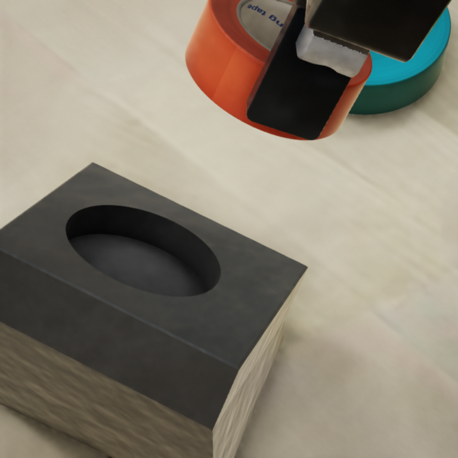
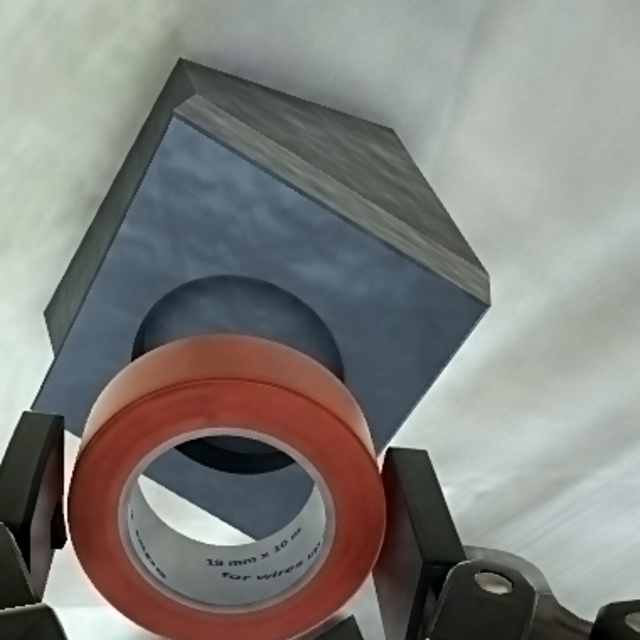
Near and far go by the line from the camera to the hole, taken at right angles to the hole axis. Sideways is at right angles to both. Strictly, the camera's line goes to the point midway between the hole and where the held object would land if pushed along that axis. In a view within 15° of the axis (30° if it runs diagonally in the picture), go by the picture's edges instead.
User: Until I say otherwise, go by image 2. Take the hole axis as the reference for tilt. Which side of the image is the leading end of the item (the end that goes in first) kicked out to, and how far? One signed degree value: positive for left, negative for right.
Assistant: 10°
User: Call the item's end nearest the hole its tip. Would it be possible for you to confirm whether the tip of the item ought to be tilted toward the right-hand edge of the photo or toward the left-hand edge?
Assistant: It ought to be tilted toward the right-hand edge.
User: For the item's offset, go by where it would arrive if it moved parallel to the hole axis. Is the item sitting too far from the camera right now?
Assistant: No
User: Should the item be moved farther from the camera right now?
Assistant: Yes
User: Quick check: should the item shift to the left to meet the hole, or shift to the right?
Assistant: It should shift to the left.
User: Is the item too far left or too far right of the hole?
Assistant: right
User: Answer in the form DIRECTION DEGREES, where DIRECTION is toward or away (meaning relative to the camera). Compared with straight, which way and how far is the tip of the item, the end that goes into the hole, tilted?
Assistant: away 5
